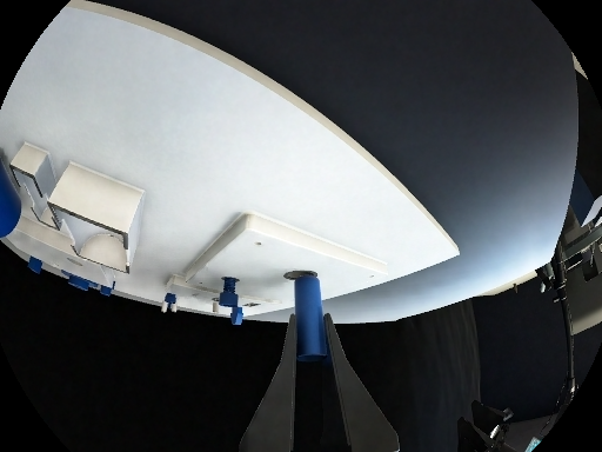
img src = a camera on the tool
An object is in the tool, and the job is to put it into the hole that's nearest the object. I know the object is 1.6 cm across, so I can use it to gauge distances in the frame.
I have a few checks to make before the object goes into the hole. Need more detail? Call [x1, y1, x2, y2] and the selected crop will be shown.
[220, 230, 340, 350]
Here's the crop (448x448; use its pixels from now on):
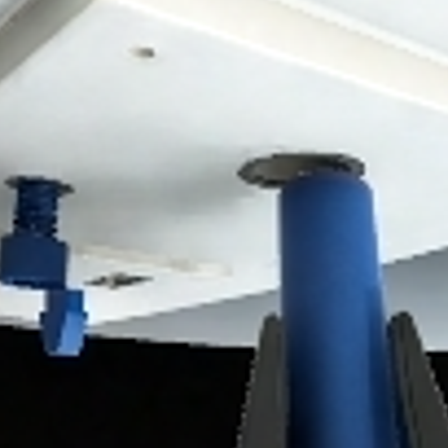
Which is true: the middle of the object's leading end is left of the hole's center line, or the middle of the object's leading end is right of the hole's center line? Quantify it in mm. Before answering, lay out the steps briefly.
Leading end at (325, 195), hole at (301, 172)
Gap along the axis ≈ 4.2 mm
Pushed straight in, it lands at (324, 171)
Its miss has a component of 22.2 px right
Scale that way ≈ 5.9 px/mm
Offset = 22.2 / 5.9 = 3.8 mm
So: Right, 3.8 mm
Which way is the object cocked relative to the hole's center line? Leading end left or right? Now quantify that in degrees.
Left, 1°
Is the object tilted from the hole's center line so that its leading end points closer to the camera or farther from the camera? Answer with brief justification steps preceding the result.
If it were straight, the object would be seen about 74° from end-on
It's seen about 56° from end-on
Its tail end leans 74 - 56 = 18° closer to the camera, so its leading end points farther from the camera
So: Farther
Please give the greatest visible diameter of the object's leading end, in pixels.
96 px
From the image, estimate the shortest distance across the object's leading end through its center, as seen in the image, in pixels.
53 px
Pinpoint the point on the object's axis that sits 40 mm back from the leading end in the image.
(339, 422)
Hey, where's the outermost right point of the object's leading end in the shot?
(372, 192)
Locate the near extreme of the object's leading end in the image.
(324, 167)
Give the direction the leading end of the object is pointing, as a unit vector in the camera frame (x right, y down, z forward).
[-0.03, -0.66, 0.75]
